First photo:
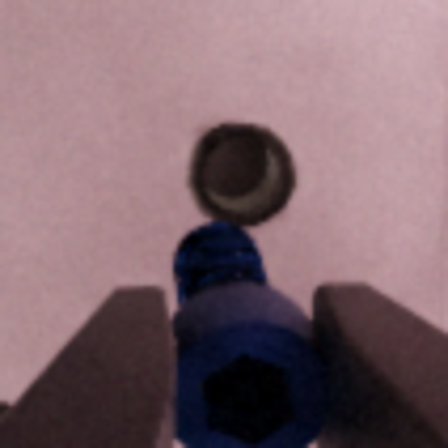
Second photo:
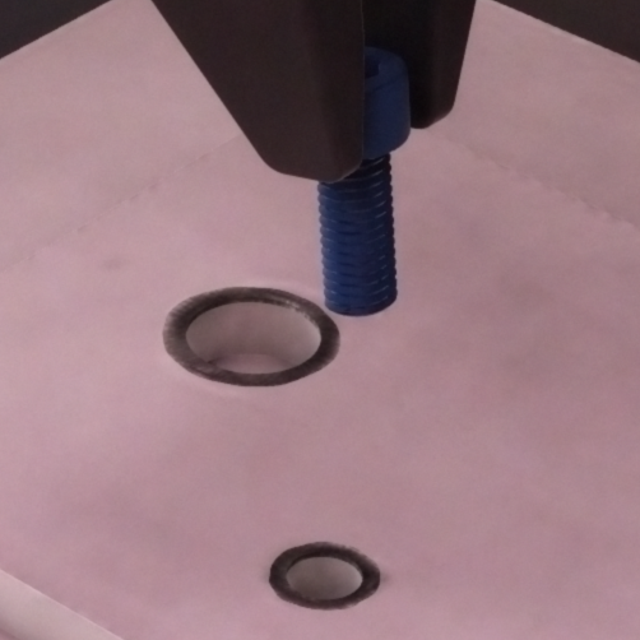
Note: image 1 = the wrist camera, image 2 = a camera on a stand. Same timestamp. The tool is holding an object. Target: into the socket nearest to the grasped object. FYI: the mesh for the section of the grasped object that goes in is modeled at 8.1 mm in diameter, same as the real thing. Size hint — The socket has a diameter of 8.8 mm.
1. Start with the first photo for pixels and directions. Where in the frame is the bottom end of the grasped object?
(216, 260)
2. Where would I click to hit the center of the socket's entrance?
(240, 175)
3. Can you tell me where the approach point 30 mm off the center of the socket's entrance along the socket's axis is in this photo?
(277, 230)
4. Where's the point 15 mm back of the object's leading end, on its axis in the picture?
(231, 327)
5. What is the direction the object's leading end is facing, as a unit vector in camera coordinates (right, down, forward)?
[0.02, -0.34, 0.94]
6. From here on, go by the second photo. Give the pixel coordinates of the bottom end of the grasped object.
(361, 300)
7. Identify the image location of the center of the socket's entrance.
(324, 575)
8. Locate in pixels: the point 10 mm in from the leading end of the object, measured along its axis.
(356, 220)
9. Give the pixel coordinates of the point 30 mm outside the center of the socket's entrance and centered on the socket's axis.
(336, 362)
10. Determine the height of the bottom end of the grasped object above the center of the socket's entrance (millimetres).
34
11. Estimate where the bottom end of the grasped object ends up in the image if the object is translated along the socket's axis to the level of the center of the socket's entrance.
(346, 544)
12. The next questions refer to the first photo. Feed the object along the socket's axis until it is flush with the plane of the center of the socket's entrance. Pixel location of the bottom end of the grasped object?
(187, 191)
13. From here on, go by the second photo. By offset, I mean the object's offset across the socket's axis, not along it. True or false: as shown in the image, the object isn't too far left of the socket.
True
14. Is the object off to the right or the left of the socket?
It's off to the right.
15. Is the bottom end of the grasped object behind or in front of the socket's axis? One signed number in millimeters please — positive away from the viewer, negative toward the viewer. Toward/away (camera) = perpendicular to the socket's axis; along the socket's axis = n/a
6
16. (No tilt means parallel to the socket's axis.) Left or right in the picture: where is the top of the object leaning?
Left
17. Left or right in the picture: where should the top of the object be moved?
Right
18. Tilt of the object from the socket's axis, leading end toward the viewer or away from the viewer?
toward
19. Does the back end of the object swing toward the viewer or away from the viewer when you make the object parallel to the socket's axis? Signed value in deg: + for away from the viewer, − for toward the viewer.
-5
